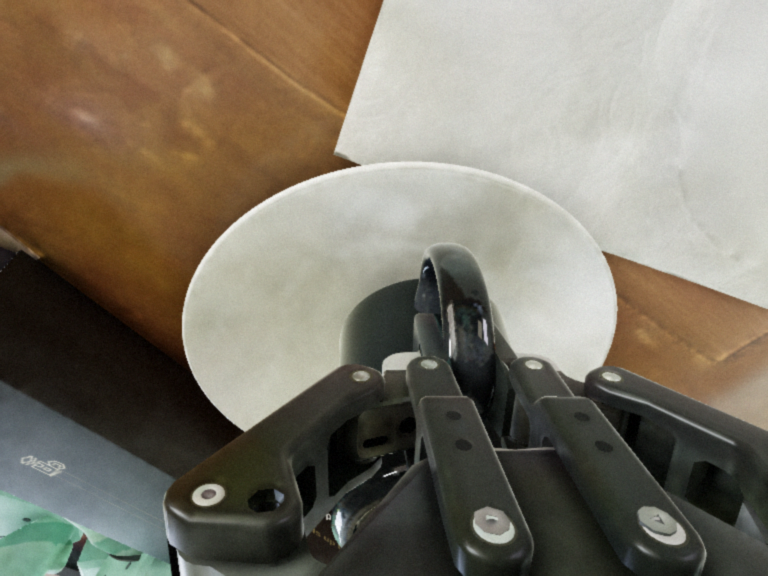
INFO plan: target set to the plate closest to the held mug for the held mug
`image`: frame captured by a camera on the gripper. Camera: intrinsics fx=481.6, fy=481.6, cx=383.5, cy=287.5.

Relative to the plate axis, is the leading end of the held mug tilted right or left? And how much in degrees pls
Right, 0.1 deg
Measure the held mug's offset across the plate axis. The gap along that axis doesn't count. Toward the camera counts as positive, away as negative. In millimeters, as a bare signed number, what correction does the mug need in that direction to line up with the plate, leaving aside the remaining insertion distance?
-14.5
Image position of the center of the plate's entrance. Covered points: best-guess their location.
[398, 360]
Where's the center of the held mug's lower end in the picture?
[422, 341]
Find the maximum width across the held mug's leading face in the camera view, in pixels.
165 px
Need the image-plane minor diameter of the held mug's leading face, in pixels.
117 px
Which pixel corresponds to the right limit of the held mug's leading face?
[504, 333]
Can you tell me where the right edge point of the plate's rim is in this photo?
[605, 339]
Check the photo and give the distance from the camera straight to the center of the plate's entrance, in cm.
25.6 cm
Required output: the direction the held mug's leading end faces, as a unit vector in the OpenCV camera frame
[-0.03, -0.63, 0.78]
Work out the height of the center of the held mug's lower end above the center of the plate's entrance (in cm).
0.22 cm
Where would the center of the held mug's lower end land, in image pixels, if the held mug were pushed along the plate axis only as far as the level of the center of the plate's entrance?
[421, 338]
